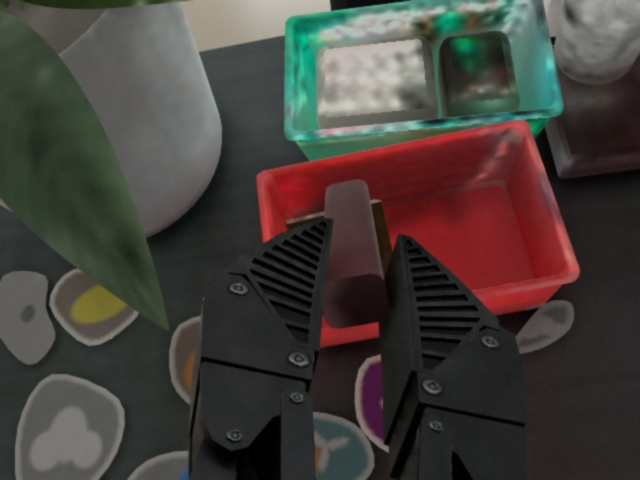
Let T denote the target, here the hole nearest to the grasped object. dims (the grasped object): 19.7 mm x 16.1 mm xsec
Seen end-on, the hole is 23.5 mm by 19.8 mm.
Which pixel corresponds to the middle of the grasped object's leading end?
x=348, y=197

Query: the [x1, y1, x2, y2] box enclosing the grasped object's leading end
[325, 179, 370, 216]

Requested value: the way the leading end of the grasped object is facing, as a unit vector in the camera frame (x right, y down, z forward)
[0.03, -0.34, 0.94]

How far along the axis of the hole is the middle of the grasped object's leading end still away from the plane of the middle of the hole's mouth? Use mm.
Unclear when looking along the axis: about 0 to 22 mm. A side view would settle it.

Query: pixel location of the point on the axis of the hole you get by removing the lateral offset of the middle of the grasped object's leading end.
x=357, y=247

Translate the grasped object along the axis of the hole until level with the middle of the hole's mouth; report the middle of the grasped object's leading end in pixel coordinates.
x=346, y=197

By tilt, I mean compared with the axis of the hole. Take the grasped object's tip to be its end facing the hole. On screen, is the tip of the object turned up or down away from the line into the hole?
up

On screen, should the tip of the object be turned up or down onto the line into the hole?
down

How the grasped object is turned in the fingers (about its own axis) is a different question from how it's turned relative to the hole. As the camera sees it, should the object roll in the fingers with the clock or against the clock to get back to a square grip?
with the clock

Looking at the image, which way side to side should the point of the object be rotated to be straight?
Left

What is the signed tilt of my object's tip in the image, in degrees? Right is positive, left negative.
7.4°

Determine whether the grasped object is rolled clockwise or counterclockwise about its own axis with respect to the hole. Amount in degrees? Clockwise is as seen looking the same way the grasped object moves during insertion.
0.9° clockwise

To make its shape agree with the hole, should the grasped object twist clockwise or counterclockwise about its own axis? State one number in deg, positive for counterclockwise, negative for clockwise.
0.9

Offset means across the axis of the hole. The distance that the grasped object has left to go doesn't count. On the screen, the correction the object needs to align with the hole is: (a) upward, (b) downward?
(b) downward

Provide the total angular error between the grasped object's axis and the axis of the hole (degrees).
16.0
